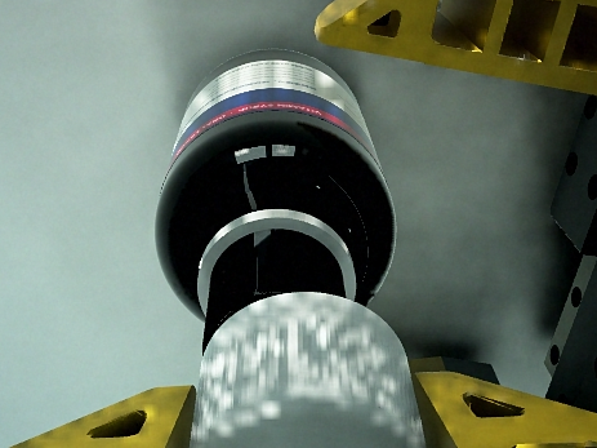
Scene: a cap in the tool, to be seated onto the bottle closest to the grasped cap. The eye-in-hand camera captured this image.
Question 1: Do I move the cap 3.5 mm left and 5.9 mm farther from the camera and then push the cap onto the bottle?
Yes. It's already straight, so go ahead.
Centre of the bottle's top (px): (278,351)
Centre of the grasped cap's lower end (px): (304,378)
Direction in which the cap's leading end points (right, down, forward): [0.01, -0.44, 0.90]
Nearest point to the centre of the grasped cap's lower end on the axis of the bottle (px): (280,414)
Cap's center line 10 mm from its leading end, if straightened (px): (308,431)
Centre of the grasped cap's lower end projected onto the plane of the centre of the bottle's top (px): (299,317)
